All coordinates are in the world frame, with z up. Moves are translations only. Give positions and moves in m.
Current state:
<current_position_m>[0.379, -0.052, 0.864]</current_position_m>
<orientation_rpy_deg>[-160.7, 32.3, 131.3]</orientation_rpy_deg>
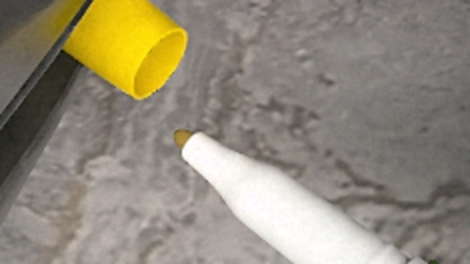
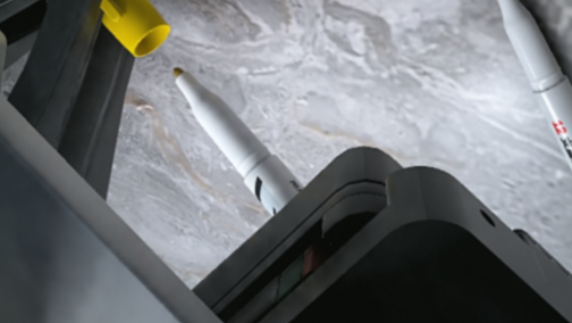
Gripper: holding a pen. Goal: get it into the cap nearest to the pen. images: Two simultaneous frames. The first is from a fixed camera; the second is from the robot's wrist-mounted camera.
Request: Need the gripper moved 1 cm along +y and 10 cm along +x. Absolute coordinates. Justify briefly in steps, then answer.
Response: Now at [0.379, -0.052, 0.864]
Move by [0.100, 0.010, 0.000]
x: 0.379 + 0.100 = 0.479
y: -0.052 + 0.010 = -0.042
z: 0.864 + 0.000 = 0.864
So: [0.479, -0.042, 0.864]
